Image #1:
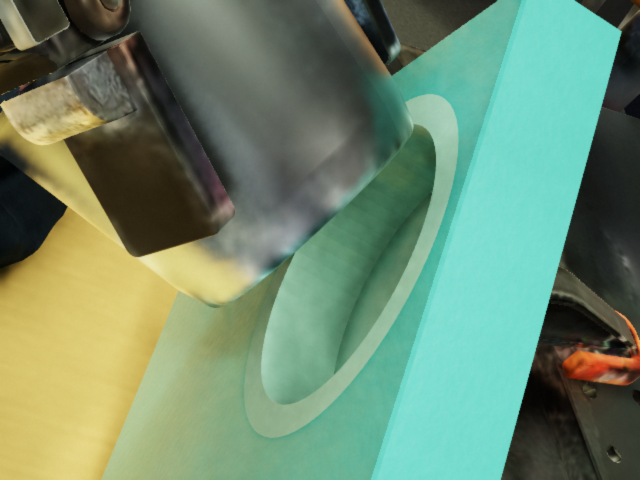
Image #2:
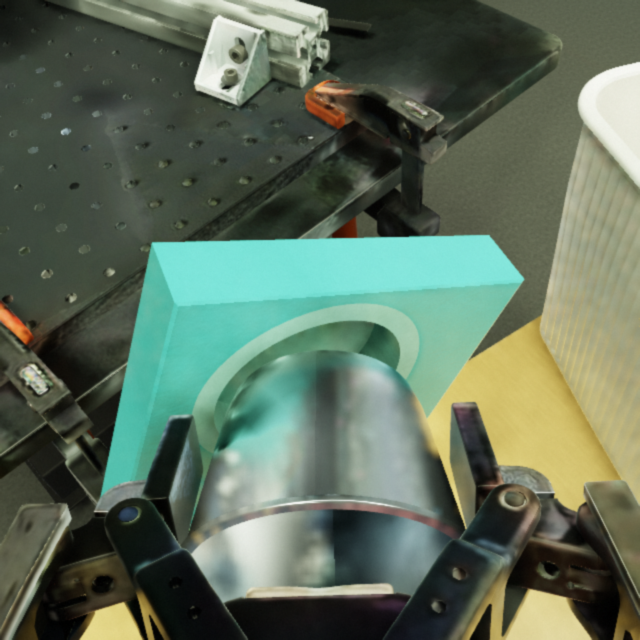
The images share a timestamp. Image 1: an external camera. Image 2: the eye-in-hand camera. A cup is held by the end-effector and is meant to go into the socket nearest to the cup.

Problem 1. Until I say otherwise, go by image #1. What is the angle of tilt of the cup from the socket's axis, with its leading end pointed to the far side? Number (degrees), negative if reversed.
-13
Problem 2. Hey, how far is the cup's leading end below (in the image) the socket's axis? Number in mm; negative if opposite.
-5.1
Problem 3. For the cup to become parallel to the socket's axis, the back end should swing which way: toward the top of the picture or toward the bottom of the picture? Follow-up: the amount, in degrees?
19° down
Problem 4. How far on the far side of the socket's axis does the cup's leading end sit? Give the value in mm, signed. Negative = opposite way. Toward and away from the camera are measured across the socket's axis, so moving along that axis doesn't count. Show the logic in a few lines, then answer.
Image #1: leading end at [316, 219], socket at [343, 261]
Image #2: leading end at [324, 405], socket at [310, 389]
Let g be the gap along the axis, d the offset away from image #1's camera, and s the offset downward in image #1
s ≈ -5.1 mm
In image #1 it looks 9.1 mm out along the axis: 0.94 g + 0.33 d = 9.1
In image #2 it looks 1.8 mm across the axis (right is positive): -0.85 d + 0.52 s = 1.8
Solving: g = 11.5 mm, d = -5.2 mm
Final answer: -5.2
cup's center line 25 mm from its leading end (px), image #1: [234, 130]
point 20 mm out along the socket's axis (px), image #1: [264, 219]
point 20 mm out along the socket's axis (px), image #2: [334, 438]
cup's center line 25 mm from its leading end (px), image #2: [325, 474]
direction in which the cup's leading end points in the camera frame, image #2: [-0.01, -0.73, 0.69]
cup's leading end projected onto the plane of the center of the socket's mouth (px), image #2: [310, 377]
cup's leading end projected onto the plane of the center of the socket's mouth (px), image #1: [361, 244]
